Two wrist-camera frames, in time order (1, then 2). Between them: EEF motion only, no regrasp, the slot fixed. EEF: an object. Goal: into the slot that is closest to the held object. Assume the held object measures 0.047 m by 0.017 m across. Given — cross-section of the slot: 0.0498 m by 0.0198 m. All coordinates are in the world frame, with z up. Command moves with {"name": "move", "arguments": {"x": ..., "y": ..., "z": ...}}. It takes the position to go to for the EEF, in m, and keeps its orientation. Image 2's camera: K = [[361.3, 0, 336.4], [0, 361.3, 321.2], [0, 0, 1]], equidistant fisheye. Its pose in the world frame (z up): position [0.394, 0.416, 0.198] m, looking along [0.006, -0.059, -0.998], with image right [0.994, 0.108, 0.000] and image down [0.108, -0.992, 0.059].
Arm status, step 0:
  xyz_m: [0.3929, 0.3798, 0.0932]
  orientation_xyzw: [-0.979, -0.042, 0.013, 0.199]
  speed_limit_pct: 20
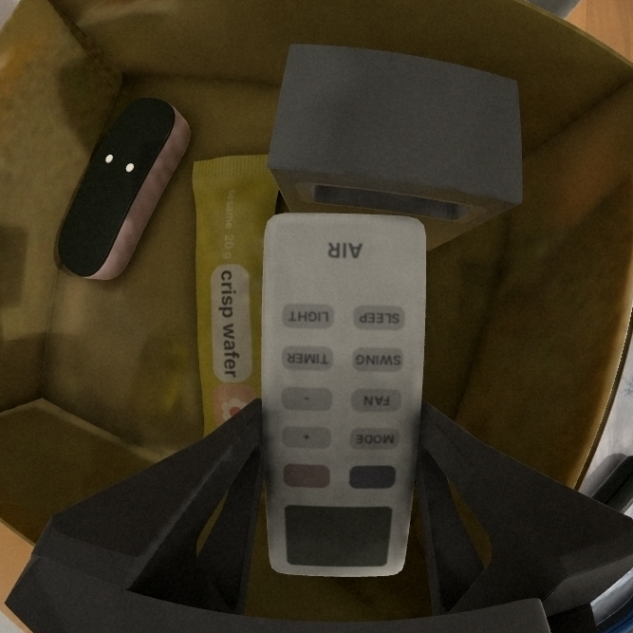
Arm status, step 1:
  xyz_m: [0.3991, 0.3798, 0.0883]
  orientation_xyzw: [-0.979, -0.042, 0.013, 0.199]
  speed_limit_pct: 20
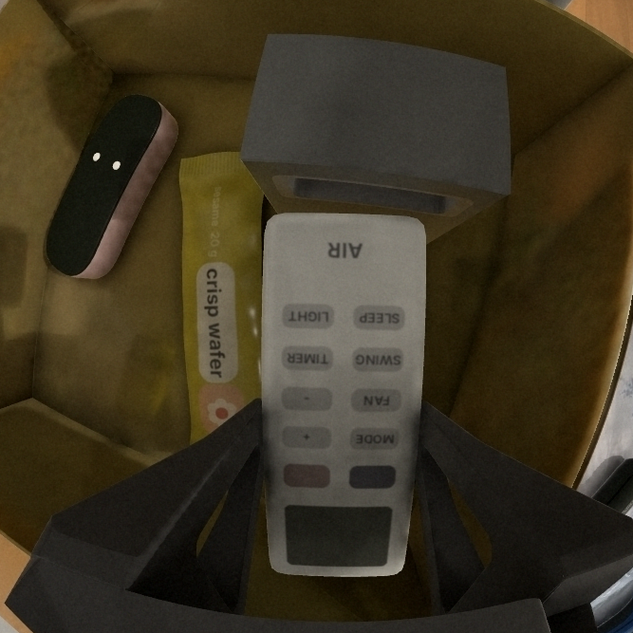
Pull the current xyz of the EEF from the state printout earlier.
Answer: [0.3991, 0.3798, 0.0883]
